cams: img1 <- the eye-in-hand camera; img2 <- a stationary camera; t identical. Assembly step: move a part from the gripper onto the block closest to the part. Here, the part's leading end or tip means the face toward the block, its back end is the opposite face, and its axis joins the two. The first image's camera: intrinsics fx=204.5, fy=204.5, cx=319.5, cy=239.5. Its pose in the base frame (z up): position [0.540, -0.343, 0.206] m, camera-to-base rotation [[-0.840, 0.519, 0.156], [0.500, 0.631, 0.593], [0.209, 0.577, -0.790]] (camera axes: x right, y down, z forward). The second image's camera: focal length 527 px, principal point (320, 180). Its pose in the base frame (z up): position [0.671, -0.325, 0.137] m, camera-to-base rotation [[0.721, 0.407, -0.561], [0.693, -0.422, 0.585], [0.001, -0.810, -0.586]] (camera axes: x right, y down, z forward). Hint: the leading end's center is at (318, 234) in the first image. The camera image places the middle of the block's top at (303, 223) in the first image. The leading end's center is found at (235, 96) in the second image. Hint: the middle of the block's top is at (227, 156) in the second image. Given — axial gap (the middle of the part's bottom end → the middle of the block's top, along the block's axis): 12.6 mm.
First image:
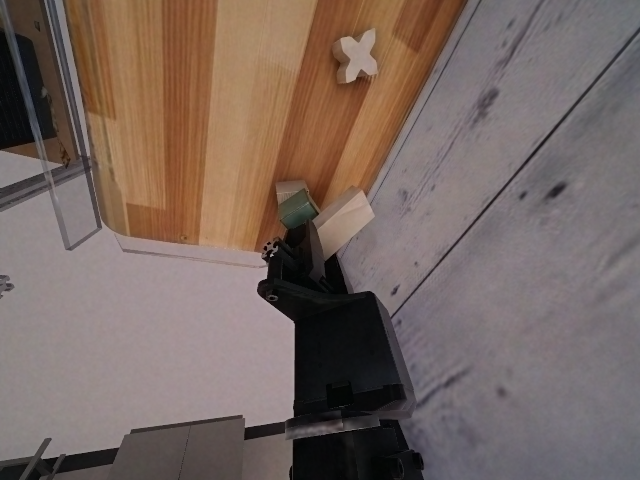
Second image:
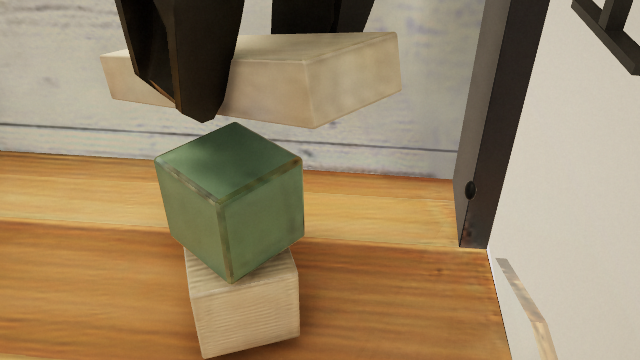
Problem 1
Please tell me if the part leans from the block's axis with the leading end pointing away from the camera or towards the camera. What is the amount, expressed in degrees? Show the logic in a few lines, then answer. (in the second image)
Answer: If it were straight, the part would be seen about 63° from end-on
It's seen about 78° from end-on
Its back end leans 78 - 63 = 15° away from the camera, so its leading end points towards the camera
Final answer: 15 deg towards
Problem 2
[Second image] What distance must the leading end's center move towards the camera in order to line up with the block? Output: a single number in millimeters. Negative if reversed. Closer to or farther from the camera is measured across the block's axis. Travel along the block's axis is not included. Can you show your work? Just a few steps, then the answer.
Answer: The second image: leading end at (235, 96), block at (227, 156)
The first image: leading end at (318, 234), block at (303, 223)
Let g be the gap along the axis, d the offset away from the second image's camera, and s the offset to the right in the second image
s ≈ 3.9 mm
In the second image it looks 16.1 mm out along the axis: 0.84 g + 0.54 d - 0.01 s = 16.1
In the first image it looks 8.9 mm across the axis (right is positive): 0.96 d - 0.27 s = 8.9
Solving: g = 12.5 mm, d = 10.4 mm
Final answer: +10.4
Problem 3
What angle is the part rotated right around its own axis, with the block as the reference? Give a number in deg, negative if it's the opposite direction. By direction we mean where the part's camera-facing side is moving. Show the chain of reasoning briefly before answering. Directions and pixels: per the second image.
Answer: Across its leading end, its midline runs from (190, 111) to (275, 82)
Matched to the block, that would run from (189, 111) to (276, 82)
So it's rolled about 1° right
Final answer: +1
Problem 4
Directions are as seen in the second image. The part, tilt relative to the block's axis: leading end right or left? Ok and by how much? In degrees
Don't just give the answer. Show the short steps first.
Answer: Leading end at (235, 96)
10 mm back along its center line: (228, 59)
If it were straight, that would be at (232, 61)
The difference has a component of 3.6 px left
At about 3.84 px/mm, that's 3.6 / 3.84 = 0.9 mm
Its back end leans asin(0.9 / 10) = 5° that way, so its leading end points right
Final answer: 5 deg right
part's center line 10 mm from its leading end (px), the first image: (324, 240)
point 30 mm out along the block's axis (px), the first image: (309, 244)
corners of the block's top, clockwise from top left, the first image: (278, 220), (309, 200), (327, 225), (298, 243)
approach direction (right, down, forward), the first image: [-0.21, -0.58, 0.79]
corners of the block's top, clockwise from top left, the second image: (149, 156), (235, 118), (306, 156), (218, 205)
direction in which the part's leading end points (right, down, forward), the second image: [0.14, 0.92, 0.38]
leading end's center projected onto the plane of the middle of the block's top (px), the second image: (239, 135)
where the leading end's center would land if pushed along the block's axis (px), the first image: (315, 226)
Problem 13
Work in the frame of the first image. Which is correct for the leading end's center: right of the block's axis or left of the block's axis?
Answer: right
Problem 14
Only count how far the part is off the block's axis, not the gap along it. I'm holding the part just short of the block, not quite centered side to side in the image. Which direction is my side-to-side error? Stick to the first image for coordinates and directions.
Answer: Rightward.
